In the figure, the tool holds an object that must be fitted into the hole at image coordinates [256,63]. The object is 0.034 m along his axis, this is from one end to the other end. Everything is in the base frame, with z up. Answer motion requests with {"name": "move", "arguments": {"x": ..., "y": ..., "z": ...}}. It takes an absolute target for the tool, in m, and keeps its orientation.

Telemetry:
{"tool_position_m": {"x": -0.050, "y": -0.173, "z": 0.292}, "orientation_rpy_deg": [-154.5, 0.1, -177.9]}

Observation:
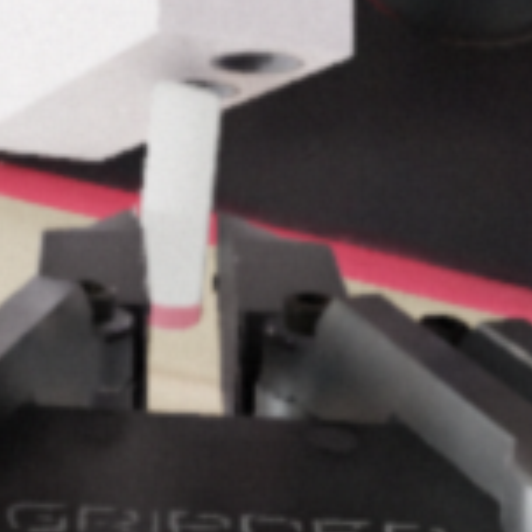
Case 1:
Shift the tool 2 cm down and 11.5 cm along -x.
{"name": "move", "arguments": {"x": -0.165, "y": -0.173, "z": 0.272}}
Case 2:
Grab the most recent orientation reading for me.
[-154.5, 0.1, -177.9]
